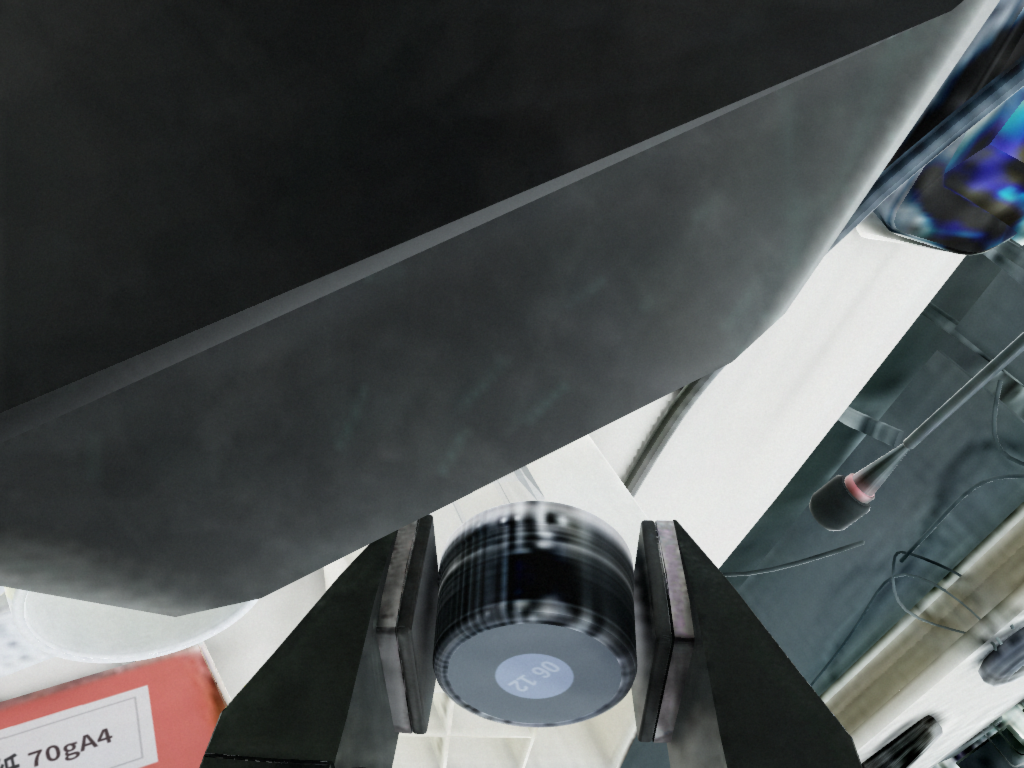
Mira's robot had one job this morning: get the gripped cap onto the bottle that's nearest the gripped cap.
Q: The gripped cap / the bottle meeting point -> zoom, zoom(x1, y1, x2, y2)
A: zoom(360, 300, 780, 720)
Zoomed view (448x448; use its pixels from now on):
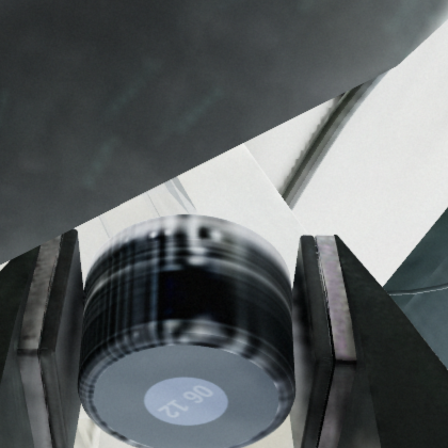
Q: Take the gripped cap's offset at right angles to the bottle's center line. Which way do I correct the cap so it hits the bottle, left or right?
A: left
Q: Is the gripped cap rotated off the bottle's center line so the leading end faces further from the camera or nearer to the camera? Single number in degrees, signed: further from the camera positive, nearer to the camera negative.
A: 16
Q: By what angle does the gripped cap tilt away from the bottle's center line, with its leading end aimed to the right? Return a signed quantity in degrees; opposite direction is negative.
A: 23
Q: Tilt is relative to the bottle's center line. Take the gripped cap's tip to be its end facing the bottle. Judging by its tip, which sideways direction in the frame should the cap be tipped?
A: Left
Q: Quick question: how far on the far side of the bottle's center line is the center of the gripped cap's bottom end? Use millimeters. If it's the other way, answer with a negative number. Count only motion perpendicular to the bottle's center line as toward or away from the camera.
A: -3
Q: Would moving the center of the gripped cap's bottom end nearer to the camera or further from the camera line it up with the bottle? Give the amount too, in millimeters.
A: further, 3 mm
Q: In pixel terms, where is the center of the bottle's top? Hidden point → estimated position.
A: (126, 239)
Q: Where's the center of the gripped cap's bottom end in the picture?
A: (187, 284)
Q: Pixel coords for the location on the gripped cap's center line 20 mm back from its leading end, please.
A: (185, 400)
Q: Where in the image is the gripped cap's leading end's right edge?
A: (287, 265)
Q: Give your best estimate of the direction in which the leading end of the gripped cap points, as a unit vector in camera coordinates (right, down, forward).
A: [0.04, -0.61, 0.80]
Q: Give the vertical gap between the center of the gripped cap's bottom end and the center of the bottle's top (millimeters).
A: 14 mm
